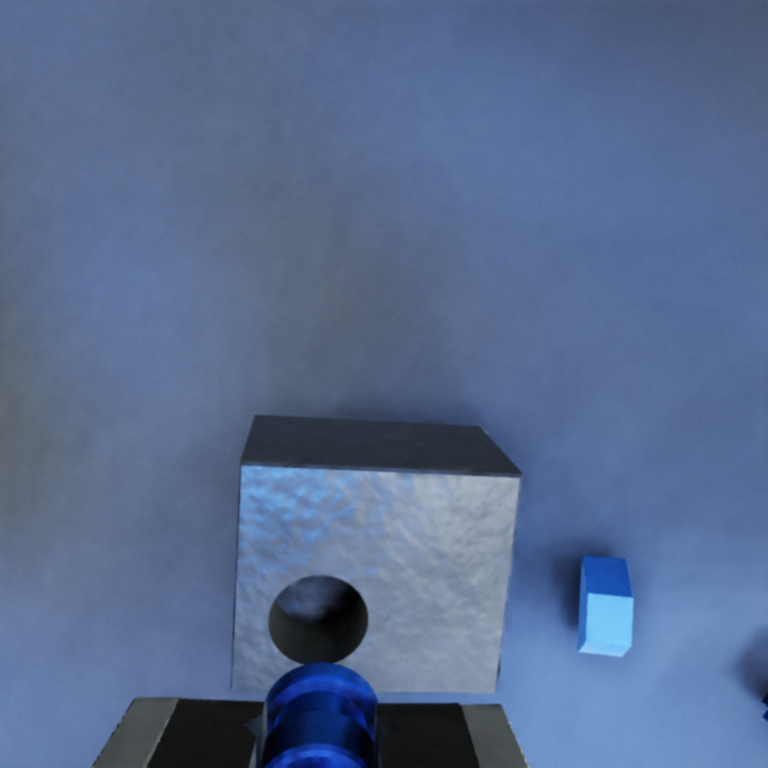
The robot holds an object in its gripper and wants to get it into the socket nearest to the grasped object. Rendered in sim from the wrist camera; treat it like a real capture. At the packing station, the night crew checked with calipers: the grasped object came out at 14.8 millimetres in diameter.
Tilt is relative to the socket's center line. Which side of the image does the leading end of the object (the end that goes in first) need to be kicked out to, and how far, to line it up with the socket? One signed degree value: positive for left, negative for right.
3°
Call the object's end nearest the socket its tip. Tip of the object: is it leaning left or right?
Right.
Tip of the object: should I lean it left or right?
Left.
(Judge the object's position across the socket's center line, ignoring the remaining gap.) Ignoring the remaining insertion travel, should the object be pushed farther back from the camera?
Yes.
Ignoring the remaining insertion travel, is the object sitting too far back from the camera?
No.
